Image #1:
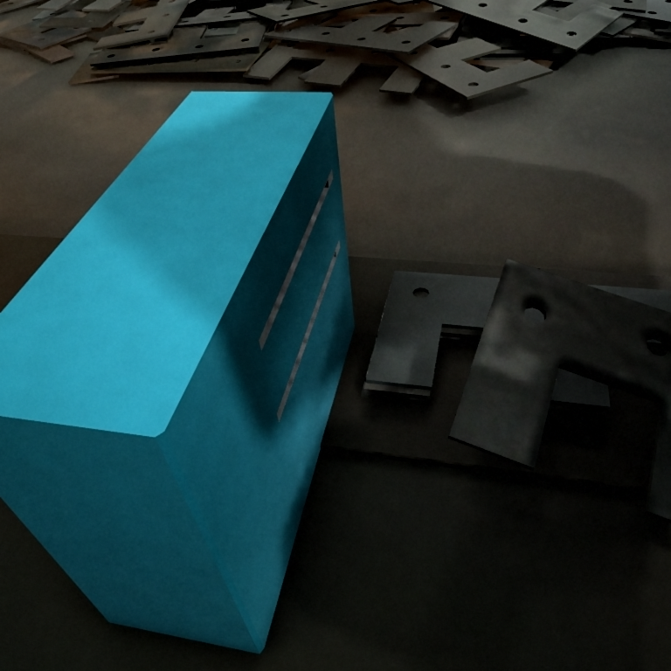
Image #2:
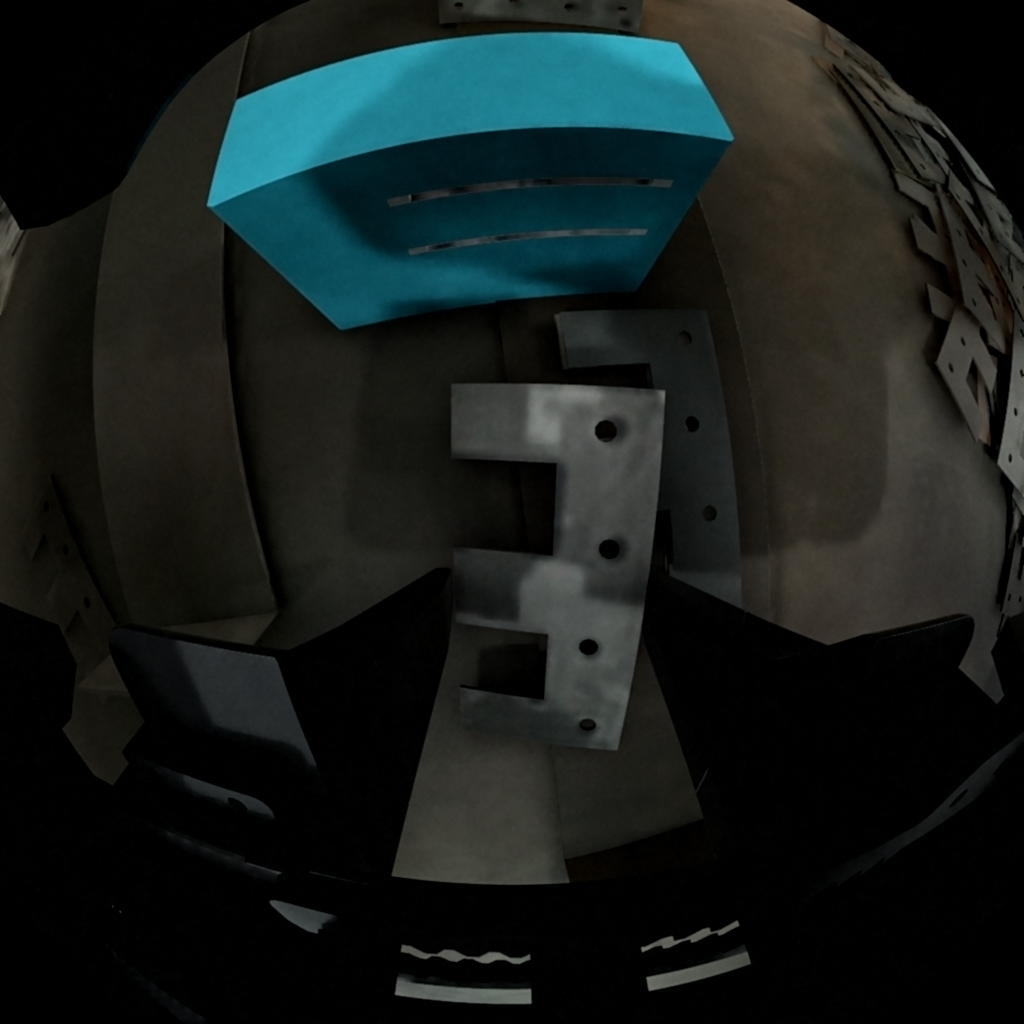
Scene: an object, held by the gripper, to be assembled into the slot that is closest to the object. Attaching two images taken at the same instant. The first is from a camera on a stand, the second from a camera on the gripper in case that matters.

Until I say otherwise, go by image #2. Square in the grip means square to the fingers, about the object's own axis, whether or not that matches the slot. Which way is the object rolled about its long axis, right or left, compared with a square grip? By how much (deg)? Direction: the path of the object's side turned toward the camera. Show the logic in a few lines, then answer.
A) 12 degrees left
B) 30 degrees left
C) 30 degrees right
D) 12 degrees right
Across its leading end, its midline runs from [452, 383] to [664, 390]
Square in the fingers, that would run from [446, 383] to [659, 390]
So it's rolled about 12° left
Answer: A

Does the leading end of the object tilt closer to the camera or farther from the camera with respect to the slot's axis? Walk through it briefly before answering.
If it were straight, the object would be seen about 77° from end-on
It's seen about 88° from end-on
Its back end leans 88 - 77 = 11° farther from the camera, so its leading end points closer to the camera
Answer: Closer

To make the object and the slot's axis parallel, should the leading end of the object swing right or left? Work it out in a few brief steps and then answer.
Leading end at [555, 384]
50 mm back along its center line: [547, 591]
If it were straight, that would be at [583, 605]
The difference has a component of 35.3 px left
At about 4.2 px/mm, that's 35.3 / 4.2 = 8.4 mm
Its back end leans asin(8.4 / 50) = 10° that way, so its leading end points right
Answer: Left

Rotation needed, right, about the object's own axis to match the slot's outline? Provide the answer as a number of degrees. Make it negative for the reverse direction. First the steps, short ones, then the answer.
Across its leading end, its midline runs from [452, 383] to [664, 390]
Matched to the slot, that would run from [446, 383] to [659, 390]
So it's rolled about 13° left
Answer: +13

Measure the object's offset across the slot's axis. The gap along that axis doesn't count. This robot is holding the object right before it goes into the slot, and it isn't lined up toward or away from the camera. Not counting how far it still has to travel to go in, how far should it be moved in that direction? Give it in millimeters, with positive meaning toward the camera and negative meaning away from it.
+3.1 mm
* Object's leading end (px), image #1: [479, 341]
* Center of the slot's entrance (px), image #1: [313, 318]
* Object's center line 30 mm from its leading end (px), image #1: [614, 388]
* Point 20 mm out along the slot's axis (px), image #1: [399, 326]
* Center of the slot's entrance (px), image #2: [530, 235]
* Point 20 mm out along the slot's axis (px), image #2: [542, 307]
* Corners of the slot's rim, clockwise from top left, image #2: [426, 246], [630, 229], [628, 234], [427, 251]
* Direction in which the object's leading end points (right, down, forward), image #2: [0.02, -0.96, -0.26]
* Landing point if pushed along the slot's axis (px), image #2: [532, 241]
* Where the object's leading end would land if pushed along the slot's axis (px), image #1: [315, 326]

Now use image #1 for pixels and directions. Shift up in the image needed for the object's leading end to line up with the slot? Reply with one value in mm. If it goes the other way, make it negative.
+1.8
